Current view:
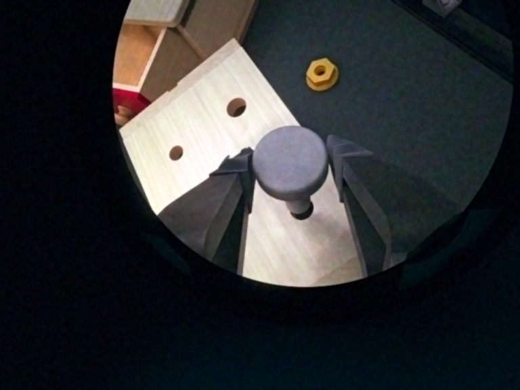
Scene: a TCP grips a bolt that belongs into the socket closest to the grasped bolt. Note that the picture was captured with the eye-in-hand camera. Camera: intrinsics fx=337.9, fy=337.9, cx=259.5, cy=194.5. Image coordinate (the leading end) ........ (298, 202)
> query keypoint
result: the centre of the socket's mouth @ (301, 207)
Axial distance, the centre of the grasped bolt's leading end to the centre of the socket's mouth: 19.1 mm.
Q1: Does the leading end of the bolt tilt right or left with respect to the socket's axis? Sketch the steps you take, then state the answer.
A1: Leading end at (298, 202)
50 mm back along its center line: (290, 162)
If it were straight, that would be at (270, 176)
The difference has a component of 19.7 px right
At about 2.15 px/mm, that's 19.7 / 2.15 = 9.2 mm
Its tail end leans asin(9.2 / 50) = 11° that way, so its leading end points left
So: left

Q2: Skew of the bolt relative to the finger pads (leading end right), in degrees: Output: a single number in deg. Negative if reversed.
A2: 2

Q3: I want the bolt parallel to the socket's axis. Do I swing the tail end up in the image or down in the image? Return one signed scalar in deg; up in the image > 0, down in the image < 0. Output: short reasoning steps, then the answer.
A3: Leading end at (298, 202)
50 mm back along its center line: (290, 162)
If it were straight, that would be at (270, 176)
The difference has a component of 12.3 px up in the image
At about 2.1 px/mm, that's 12.3 / 2.1 = 5.9 mm
Its tail end leans asin(5.9 / 50) = 7° that way, so its leading end points down in the image
So: -7

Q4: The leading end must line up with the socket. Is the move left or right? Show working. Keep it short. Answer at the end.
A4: Leading end at (298, 202), socket at (301, 207)
Gap along the axis ≈ 19.1 mm
Pushed straight in, it lands at (305, 209)
Its miss has a component of 4.1 px right
Scale that way ≈ 1.55 px/mm
Offset = 4.1 / 1.55 = 2.6 mm
So: left

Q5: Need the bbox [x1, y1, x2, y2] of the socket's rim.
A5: [289, 196, 313, 219]

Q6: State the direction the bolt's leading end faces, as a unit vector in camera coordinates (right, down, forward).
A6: [0.17, 0.38, 0.91]

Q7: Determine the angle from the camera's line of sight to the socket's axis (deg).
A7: 19

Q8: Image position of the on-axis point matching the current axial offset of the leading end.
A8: (293, 200)
